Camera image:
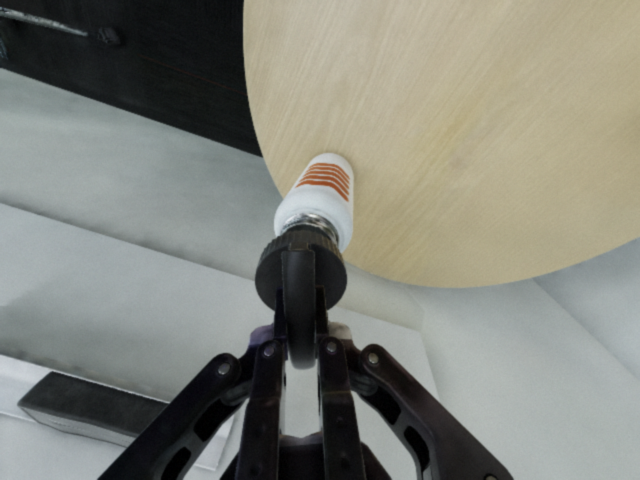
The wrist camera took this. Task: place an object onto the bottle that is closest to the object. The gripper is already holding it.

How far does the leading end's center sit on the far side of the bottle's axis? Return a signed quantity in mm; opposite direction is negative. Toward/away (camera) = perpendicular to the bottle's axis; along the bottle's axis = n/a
-9.5
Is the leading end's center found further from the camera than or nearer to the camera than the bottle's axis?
Nearer
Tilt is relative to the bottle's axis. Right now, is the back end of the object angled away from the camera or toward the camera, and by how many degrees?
Toward the camera, 10 degrees
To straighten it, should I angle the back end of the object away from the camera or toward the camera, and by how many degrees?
Away from the camera, 10 degrees
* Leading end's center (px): (301, 268)
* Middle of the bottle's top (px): (306, 248)
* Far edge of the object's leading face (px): (292, 300)
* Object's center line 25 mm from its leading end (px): (301, 287)
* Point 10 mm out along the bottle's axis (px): (304, 254)
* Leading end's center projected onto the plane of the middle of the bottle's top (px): (310, 241)
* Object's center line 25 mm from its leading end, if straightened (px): (294, 290)
